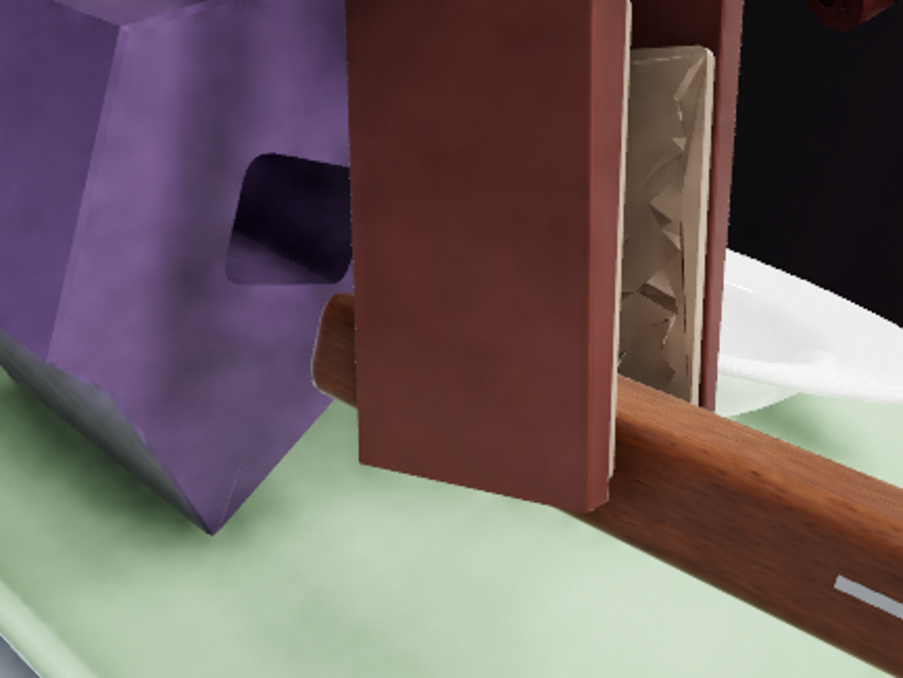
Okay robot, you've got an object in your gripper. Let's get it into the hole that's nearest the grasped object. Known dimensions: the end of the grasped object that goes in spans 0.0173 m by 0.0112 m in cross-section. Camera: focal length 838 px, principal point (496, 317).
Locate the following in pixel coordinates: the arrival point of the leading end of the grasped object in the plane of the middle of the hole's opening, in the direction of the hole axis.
(240, 270)

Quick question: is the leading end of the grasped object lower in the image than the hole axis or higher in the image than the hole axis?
Lower

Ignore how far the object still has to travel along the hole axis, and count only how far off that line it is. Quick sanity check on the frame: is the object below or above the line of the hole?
Below

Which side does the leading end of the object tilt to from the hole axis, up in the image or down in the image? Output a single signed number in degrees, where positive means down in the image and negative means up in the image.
4

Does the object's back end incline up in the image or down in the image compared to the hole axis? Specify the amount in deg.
Up, 4 degrees

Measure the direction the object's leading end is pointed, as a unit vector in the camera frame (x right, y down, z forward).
[-0.80, -0.32, 0.50]

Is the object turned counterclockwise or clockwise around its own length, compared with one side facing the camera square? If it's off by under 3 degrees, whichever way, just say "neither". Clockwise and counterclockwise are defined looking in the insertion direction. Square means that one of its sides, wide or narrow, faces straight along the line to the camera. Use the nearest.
Counterclockwise

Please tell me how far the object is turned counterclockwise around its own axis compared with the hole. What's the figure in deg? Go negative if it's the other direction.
-1

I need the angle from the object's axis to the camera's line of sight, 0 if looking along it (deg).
51 degrees

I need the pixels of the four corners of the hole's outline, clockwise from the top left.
(251, 148), (377, 172), (343, 285), (215, 284)

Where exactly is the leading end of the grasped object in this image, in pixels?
(352, 332)

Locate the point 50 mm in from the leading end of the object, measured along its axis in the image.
(783, 529)

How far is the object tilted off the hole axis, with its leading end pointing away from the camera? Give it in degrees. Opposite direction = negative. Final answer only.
3

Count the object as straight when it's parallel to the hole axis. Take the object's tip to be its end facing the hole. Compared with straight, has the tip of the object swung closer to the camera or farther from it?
farther

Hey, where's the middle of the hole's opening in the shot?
(302, 224)

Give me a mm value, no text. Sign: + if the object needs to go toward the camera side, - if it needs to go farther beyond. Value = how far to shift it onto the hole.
-6

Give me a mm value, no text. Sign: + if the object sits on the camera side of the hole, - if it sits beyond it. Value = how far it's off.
6

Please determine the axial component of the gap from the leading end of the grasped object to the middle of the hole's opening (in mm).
19 mm

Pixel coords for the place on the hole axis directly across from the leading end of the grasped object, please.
(413, 278)
